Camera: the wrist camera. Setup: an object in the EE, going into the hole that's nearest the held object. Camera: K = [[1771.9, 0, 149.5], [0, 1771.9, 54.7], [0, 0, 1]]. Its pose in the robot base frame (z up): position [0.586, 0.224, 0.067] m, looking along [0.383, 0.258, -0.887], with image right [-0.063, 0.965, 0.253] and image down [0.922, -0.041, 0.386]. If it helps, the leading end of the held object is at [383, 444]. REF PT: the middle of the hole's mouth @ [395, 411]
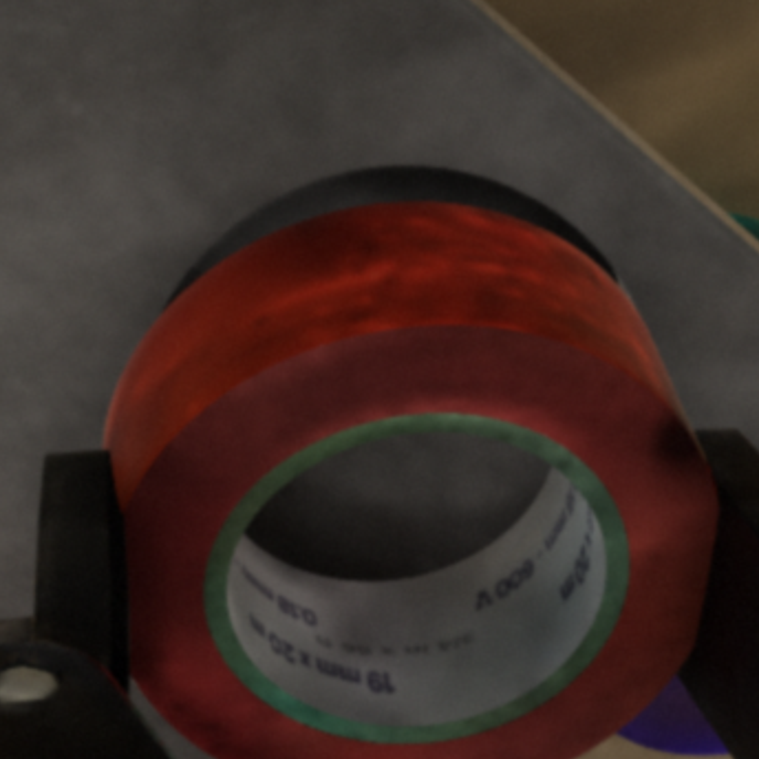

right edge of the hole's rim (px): [655, 371]
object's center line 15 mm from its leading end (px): [412, 549]
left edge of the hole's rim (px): [142, 450]
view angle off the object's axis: 37 deg
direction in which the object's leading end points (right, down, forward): [-0.04, -0.40, 0.91]
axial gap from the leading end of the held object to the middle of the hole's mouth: 18 mm
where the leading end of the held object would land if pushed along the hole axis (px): [372, 372]
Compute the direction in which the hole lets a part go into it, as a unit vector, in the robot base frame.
[0.19, 0.32, -0.93]
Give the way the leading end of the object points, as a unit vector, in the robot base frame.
[-0.02, 0.21, -0.98]
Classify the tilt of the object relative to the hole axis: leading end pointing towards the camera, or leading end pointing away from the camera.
towards
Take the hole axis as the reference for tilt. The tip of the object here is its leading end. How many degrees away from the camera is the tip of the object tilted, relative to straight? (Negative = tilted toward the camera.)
-13°
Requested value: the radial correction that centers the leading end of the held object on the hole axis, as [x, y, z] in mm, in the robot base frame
[4.0, 2.4, 1.6]
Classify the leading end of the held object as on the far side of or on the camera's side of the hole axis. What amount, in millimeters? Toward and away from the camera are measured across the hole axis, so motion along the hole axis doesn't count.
camera's side, 5 mm
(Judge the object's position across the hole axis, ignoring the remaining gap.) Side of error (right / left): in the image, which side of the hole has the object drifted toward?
Left
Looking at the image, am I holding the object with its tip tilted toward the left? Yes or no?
Yes
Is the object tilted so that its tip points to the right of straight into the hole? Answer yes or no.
no
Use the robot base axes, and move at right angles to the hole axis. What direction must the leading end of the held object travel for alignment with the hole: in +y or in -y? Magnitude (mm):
+y, 2 mm
